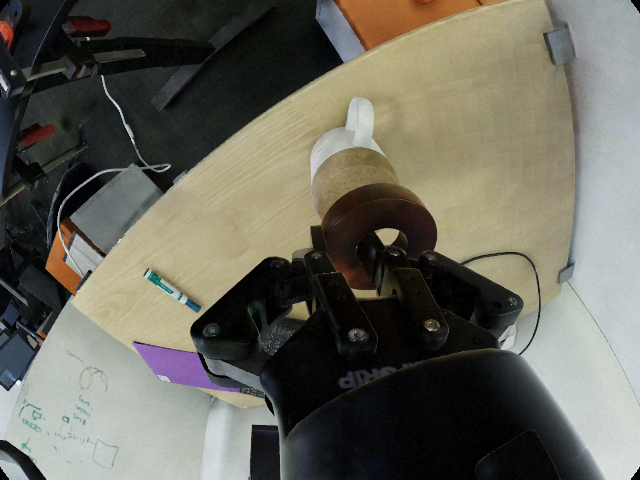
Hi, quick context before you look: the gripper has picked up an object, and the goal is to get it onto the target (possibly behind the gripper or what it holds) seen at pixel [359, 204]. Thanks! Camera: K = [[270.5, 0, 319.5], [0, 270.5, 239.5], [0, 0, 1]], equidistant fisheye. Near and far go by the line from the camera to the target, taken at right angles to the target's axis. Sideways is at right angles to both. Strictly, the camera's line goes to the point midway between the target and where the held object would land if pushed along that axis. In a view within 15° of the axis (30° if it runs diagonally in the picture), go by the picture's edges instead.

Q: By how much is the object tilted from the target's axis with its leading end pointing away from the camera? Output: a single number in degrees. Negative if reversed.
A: -3
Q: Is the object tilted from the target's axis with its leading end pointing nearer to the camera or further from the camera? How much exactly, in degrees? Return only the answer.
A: nearer, 3°
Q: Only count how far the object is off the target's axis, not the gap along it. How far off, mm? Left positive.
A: -4.2 mm
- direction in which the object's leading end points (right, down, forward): [-0.09, -0.63, 0.77]
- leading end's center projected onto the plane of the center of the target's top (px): (360, 190)
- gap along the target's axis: 62.8 mm
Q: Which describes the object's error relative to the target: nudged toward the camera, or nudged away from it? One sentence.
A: It's nudged toward the camera.
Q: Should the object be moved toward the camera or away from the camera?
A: away from the camera
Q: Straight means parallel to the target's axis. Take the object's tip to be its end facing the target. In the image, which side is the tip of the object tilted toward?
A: Left
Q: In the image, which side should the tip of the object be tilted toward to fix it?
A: Right
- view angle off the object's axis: 41°
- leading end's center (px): (374, 232)
